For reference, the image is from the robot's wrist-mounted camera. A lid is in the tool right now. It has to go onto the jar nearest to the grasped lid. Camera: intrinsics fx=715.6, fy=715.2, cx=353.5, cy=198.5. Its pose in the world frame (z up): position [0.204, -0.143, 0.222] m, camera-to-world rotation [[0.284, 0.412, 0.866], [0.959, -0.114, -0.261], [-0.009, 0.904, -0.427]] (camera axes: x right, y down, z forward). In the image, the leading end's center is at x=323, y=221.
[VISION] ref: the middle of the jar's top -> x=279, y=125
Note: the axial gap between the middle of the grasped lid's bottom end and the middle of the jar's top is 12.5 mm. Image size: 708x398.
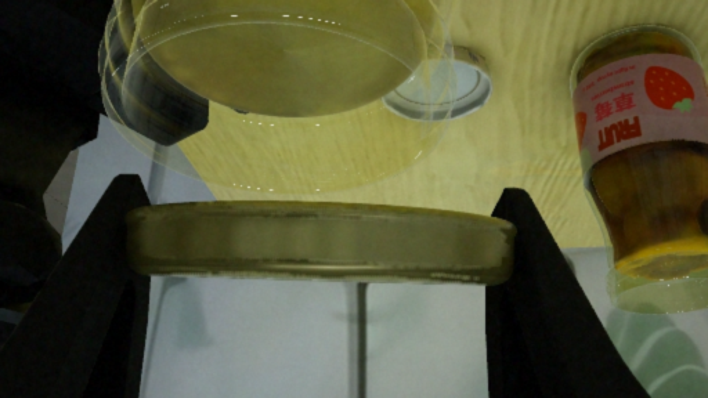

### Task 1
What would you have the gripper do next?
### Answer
Tilt the lid's rear end 19° to the near side, pivoting on its leading end. Move the lid 7.1 mm left and 6.3 mm to the near side. Then guide it straight on.
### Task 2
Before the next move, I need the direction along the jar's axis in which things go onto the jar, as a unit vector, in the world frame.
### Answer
[0.00, 0.00, -1.00]
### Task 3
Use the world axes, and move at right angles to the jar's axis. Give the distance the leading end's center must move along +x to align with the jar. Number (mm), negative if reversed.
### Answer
-8.5
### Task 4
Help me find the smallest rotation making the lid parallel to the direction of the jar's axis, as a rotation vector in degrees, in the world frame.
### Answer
[-7, -17, 0]
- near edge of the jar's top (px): x=277, y=11
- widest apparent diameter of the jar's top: 352 px
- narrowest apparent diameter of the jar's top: 184 px
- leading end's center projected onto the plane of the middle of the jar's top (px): x=325, y=148
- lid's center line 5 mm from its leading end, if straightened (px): x=322, y=253
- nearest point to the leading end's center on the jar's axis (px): x=274, y=201
